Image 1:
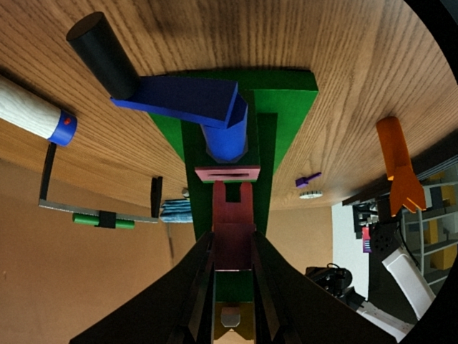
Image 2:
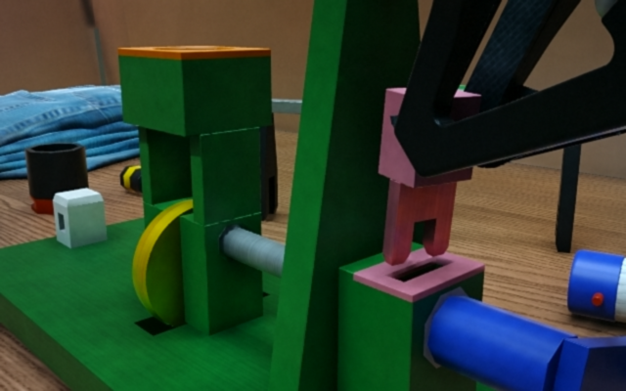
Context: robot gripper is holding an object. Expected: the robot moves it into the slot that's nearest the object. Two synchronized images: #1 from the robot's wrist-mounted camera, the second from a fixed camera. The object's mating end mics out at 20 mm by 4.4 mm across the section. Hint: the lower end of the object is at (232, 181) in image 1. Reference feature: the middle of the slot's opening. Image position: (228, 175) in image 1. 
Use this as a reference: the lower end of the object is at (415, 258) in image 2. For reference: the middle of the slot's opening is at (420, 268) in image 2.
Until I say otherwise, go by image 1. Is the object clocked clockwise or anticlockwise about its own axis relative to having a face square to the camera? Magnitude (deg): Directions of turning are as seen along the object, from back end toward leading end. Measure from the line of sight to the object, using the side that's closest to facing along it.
8° clockwise
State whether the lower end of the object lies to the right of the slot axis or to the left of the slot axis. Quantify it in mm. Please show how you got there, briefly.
Leading end at (232, 181), slot at (228, 175)
Gap along the axis ≈ 3.2 mm
Pushed straight in, it lands at (232, 175)
Its miss has a component of 4.1 px to the right
Scale that way ≈ 1.89 px/mm
Offset = 4.1 / 1.89 = 2.2 mm
Answer: 2.2 mm right
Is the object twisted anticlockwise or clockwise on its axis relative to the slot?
Clockwise
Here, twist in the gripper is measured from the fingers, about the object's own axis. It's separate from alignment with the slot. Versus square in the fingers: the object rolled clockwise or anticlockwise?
Clockwise
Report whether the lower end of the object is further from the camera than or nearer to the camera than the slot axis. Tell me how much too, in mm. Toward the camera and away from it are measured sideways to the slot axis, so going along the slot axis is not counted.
0.3 mm further
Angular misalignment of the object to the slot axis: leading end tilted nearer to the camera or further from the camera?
Further
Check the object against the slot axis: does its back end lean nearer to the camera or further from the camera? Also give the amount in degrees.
5° nearer
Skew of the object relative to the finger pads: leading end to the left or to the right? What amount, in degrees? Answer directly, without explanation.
0°
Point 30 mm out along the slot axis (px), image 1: (228, 233)
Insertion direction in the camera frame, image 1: [-0.01, -0.96, 0.28]
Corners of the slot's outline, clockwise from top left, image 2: (387, 275), (436, 256), (452, 261), (404, 281)
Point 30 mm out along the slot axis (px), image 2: (425, 160)
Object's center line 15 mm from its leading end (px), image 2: (421, 206)
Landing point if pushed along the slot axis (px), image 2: (414, 269)
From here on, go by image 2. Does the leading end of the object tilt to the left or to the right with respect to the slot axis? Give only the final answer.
Left
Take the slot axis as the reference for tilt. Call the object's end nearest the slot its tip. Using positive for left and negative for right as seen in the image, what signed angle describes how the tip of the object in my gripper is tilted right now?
4°
